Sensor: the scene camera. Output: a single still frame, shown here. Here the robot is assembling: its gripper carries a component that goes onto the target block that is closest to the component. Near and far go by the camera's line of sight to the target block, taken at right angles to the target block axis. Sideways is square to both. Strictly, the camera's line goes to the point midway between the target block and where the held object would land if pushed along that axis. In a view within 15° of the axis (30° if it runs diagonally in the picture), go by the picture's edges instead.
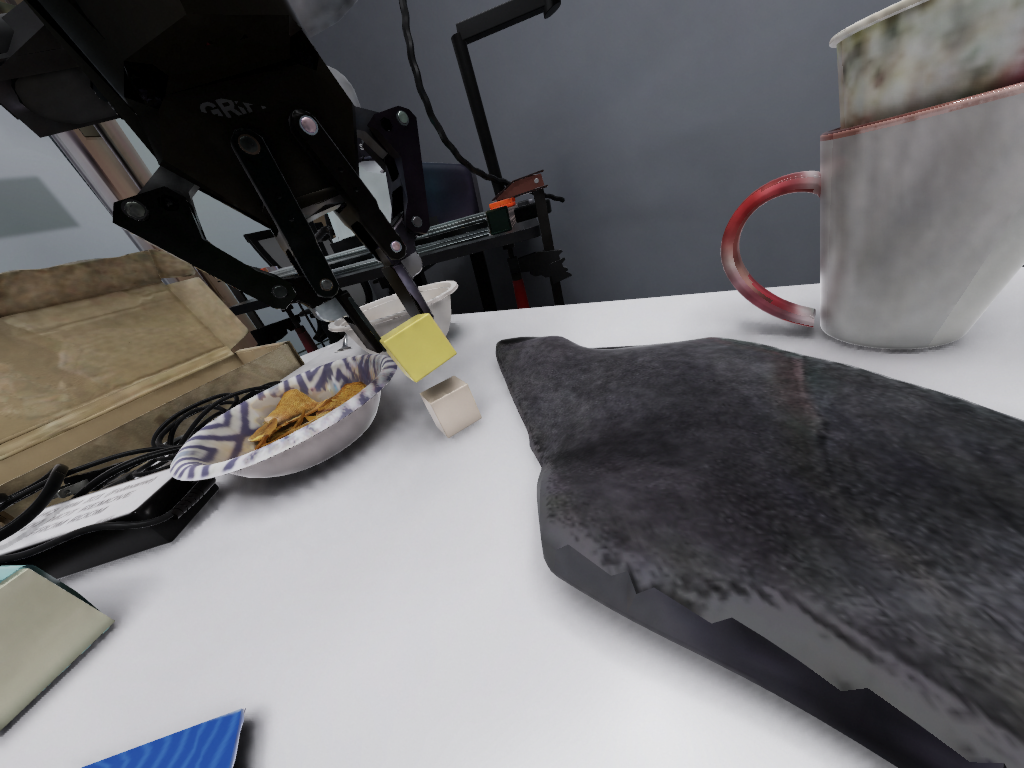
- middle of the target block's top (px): [442, 388]
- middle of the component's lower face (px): [430, 365]
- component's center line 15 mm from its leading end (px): [416, 345]
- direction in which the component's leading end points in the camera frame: [0.46, 0.79, 0.41]
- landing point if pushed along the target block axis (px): [441, 390]
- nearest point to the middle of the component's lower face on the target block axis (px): [432, 363]
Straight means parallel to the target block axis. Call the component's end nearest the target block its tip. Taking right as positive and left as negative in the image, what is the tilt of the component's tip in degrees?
11°
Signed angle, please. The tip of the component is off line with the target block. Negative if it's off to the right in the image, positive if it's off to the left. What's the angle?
-11°
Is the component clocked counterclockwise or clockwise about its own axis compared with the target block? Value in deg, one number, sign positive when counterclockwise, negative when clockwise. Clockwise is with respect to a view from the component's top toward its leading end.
-1
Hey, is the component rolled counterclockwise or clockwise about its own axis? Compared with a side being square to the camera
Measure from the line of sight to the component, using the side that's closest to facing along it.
counterclockwise
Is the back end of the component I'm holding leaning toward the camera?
No.
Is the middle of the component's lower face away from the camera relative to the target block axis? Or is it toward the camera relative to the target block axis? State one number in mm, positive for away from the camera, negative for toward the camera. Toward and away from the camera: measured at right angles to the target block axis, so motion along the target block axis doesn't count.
-2
